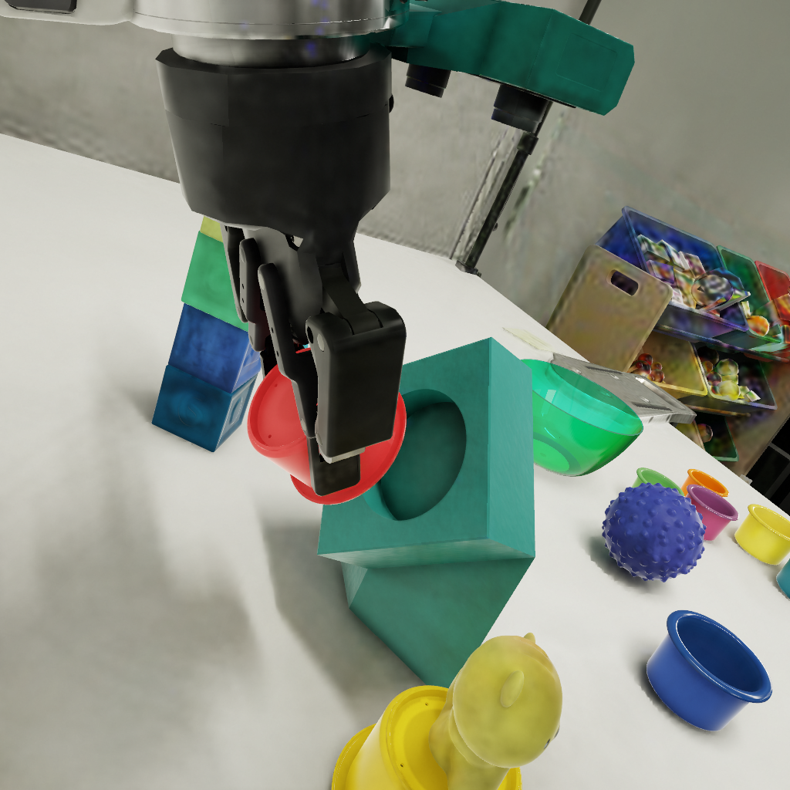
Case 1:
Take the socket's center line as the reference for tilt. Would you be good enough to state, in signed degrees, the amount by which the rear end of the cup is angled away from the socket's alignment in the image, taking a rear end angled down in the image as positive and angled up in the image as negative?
-8°
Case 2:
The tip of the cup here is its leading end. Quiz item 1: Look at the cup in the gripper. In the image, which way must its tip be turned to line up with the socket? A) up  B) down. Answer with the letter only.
A
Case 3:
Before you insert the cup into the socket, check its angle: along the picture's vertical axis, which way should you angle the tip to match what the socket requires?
Up
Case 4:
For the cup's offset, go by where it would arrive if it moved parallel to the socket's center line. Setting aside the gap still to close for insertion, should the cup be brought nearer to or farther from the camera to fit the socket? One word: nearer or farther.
nearer
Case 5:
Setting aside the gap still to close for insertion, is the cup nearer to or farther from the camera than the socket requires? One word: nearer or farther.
farther
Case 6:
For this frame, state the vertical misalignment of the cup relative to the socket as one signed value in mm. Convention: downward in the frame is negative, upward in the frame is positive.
-7 mm
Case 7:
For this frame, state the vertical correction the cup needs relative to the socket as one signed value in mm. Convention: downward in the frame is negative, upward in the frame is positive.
+7 mm
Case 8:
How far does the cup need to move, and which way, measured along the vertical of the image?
7 mm toward the top
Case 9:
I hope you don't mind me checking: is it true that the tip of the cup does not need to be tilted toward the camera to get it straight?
No
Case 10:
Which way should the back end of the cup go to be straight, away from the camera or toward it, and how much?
Away from the camera, 3 degrees.
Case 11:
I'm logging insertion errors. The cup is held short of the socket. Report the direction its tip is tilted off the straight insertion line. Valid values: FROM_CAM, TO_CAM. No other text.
FROM_CAM
